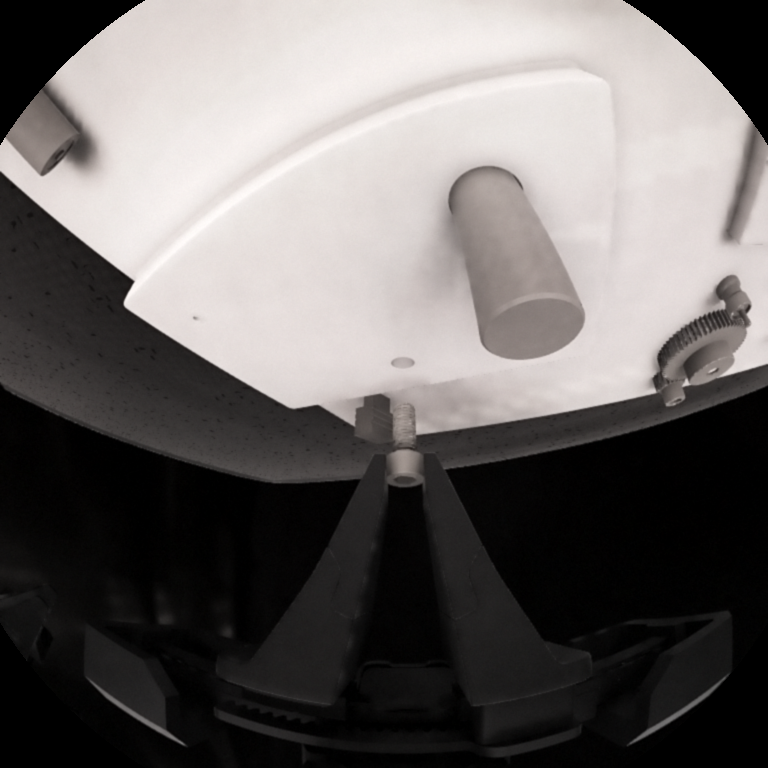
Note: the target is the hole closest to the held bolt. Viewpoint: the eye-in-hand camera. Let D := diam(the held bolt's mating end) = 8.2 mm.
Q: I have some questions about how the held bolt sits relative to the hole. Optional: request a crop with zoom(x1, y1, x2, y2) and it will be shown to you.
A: zoom(330, 330, 510, 510)
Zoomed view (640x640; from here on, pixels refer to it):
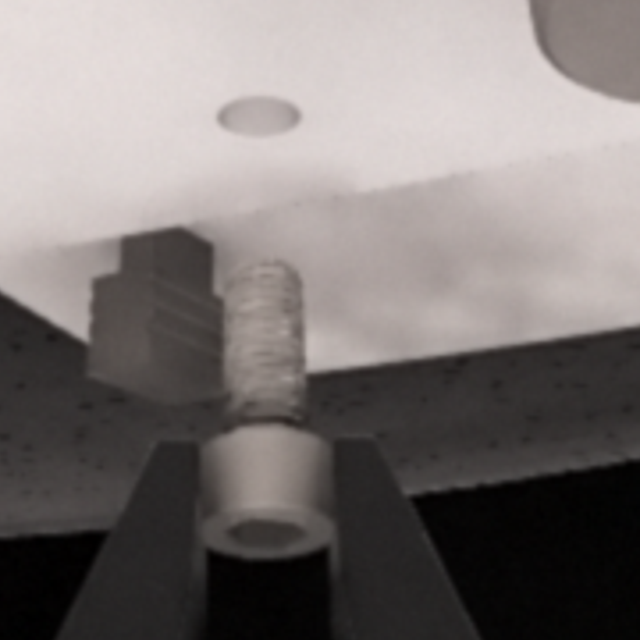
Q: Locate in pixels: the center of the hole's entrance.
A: [259, 118]
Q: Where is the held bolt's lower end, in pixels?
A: [263, 280]
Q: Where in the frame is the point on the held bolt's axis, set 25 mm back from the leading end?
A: [266, 502]
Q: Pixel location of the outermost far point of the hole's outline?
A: [259, 139]
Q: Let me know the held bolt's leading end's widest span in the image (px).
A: 79 px
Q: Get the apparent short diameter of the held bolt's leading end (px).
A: 45 px
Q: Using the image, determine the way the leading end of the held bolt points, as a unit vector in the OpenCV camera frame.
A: [0.02, -0.77, 0.64]
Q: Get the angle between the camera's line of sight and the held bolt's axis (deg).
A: 55.0°
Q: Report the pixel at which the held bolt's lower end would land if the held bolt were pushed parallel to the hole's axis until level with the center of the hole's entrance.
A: [261, 129]
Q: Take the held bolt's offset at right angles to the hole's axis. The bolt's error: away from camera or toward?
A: Away from the camera.
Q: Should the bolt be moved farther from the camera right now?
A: No
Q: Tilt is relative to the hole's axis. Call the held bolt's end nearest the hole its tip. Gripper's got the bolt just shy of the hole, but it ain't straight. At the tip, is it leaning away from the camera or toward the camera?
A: Away
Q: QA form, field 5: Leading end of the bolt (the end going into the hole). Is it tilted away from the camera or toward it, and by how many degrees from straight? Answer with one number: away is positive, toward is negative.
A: 13.4°
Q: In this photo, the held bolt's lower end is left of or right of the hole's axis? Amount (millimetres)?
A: 0 mm
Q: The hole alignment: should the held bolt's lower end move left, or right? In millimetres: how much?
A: 0 mm
